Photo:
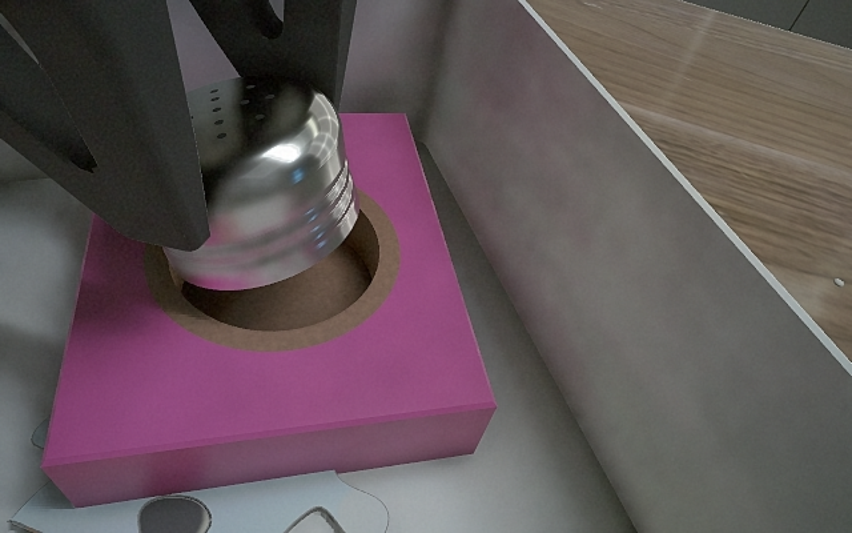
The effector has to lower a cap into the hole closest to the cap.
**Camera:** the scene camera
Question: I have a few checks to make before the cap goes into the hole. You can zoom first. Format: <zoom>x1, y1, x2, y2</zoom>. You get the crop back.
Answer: <zoom>30, 90, 460, 520</zoom>
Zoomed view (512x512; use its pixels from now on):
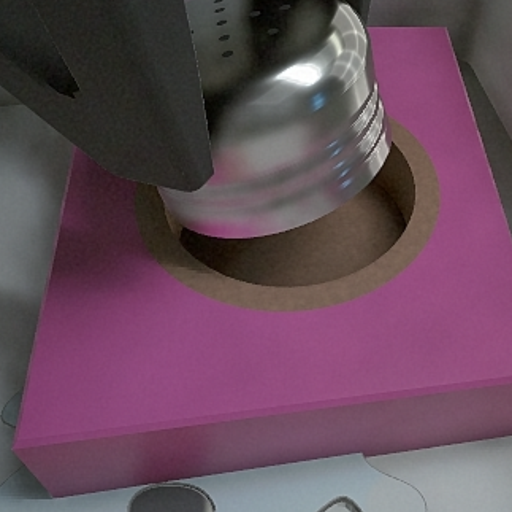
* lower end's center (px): (279, 156)
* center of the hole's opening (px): (294, 186)
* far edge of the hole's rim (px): (288, 105)
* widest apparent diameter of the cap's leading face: 237 px
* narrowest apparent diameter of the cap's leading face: 131 px
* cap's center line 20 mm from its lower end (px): (226, 32)
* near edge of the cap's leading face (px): (277, 233)
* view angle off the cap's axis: 56.5 deg
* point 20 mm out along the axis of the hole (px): (288, 83)
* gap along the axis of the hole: 7 mm
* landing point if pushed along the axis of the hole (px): (282, 187)
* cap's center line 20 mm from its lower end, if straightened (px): (270, 41)
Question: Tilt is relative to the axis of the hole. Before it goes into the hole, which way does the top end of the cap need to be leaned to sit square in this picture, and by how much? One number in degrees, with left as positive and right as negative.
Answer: -15.0°
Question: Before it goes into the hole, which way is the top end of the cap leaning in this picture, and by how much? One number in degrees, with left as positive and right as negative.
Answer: 15.0°
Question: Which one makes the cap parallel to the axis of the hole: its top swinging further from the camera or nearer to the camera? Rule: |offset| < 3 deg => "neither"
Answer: nearer
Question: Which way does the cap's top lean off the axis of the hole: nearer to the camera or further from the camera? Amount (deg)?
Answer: further, 10.2 deg
